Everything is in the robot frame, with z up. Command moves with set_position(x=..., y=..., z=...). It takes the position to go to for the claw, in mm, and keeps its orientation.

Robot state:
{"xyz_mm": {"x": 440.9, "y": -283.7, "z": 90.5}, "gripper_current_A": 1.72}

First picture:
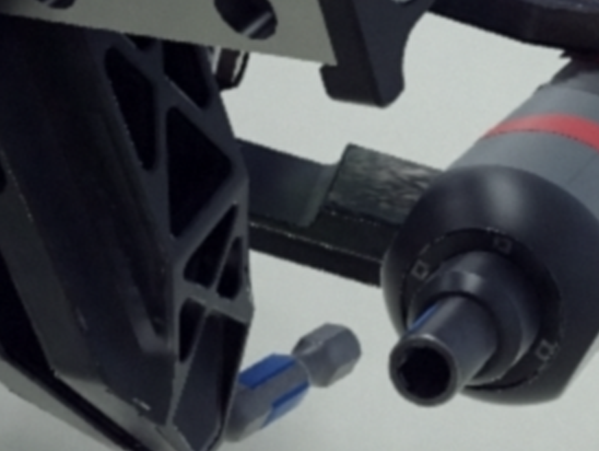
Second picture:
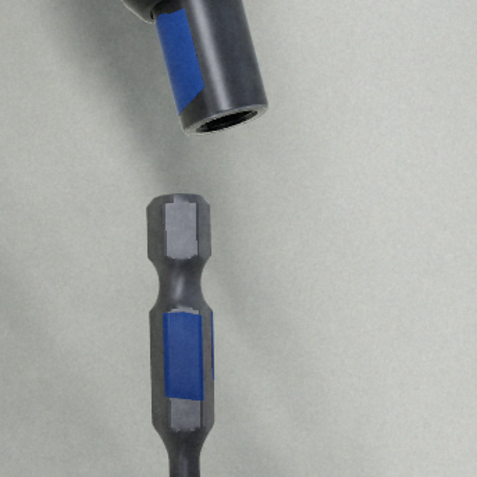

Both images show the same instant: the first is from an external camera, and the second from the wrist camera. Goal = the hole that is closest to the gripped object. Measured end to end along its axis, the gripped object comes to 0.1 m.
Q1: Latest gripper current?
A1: 1.72 A
